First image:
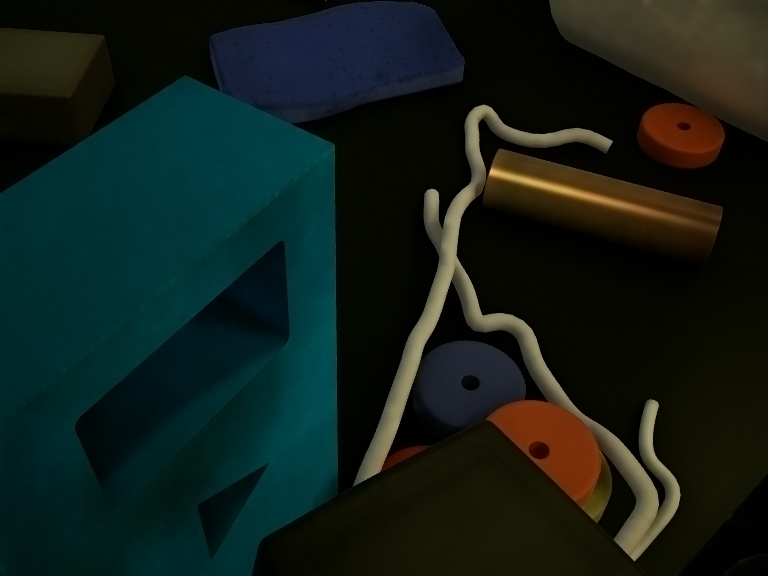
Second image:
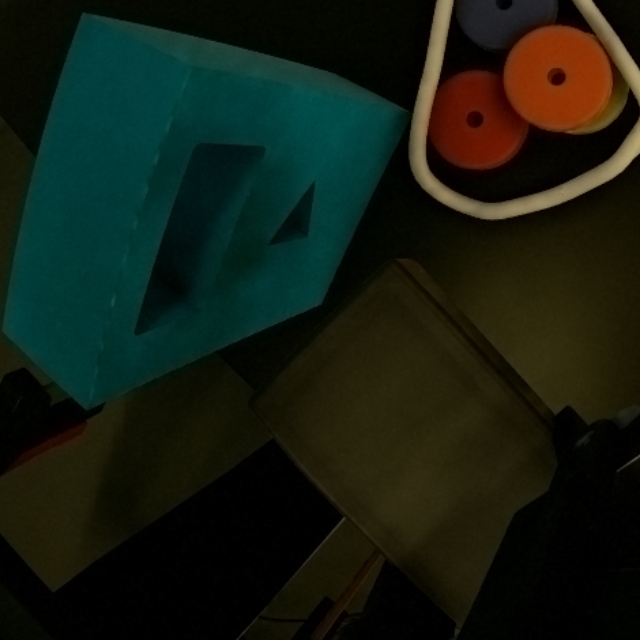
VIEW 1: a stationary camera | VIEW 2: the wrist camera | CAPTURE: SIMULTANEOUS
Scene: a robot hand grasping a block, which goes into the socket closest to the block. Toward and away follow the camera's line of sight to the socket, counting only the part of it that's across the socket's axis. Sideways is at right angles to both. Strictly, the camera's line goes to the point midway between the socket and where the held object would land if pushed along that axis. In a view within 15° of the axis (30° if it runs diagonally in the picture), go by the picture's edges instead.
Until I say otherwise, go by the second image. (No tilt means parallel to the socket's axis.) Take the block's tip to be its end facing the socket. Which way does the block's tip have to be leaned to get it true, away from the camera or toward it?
Away
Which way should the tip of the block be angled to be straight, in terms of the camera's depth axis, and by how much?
Away from the camera, 9°
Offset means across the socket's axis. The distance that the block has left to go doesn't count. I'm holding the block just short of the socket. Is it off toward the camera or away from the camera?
It's off away from the camera.
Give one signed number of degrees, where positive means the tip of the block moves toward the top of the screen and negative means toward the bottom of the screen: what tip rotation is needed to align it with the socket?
-16
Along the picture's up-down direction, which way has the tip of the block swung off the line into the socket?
Upward
